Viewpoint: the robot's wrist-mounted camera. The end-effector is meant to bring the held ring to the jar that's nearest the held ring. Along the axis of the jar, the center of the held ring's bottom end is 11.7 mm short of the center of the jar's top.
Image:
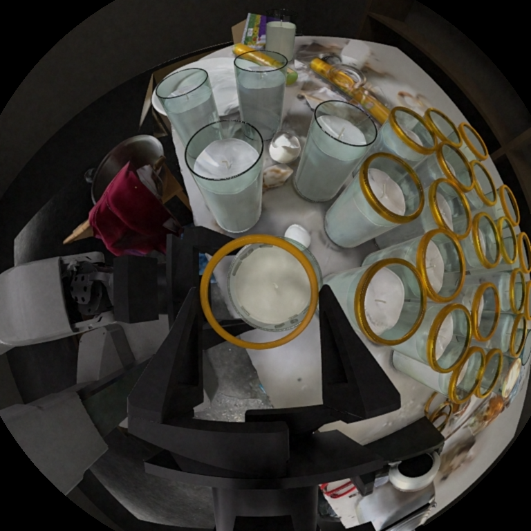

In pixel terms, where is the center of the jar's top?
[275, 283]

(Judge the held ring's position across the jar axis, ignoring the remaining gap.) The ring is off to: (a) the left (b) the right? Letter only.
a

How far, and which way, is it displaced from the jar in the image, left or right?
11 mm left

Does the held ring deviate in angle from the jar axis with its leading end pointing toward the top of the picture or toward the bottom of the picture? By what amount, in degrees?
up, 13°

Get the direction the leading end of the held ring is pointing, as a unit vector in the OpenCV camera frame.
[-0.03, -0.12, 0.99]

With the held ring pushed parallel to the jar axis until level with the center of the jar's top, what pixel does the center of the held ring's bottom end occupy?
[259, 292]

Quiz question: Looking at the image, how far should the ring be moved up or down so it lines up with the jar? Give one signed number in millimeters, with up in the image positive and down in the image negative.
+7 mm

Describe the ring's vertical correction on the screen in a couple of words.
Move it up

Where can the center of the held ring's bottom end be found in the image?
[259, 293]

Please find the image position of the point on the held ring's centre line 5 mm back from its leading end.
[259, 295]
